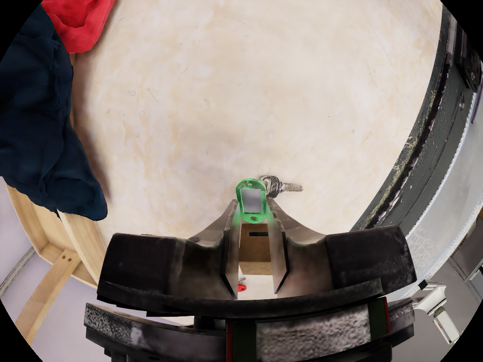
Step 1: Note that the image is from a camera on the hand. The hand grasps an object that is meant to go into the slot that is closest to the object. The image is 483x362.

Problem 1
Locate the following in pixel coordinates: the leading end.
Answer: (254, 222)

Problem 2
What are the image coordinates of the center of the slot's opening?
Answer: (261, 234)

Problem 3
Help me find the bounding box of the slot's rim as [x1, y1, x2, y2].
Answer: [248, 231, 274, 236]

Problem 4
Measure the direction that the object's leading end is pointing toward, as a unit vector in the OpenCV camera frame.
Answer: [0.11, 0.76, 0.64]

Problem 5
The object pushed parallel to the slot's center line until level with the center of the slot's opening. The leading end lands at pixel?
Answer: (255, 231)

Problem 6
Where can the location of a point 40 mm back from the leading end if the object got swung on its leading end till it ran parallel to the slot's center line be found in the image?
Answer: (250, 191)

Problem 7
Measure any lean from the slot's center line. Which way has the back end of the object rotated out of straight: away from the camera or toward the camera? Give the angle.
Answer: Away from the camera, 4°

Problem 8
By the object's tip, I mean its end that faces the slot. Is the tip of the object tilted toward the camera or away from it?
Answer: toward

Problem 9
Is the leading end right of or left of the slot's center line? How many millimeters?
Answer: left, 5.7 mm

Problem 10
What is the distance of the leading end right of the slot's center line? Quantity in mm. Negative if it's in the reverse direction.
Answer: -5.7

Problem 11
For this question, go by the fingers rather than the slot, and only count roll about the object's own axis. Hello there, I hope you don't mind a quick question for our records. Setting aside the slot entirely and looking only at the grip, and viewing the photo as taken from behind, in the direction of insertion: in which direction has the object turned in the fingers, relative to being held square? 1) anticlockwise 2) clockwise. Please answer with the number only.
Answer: 2

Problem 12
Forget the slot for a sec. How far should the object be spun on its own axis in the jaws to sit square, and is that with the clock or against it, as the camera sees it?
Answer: 7 degrees against the clock

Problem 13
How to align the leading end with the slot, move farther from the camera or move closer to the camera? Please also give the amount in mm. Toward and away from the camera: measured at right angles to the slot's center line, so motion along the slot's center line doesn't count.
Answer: closer, 3.6 mm
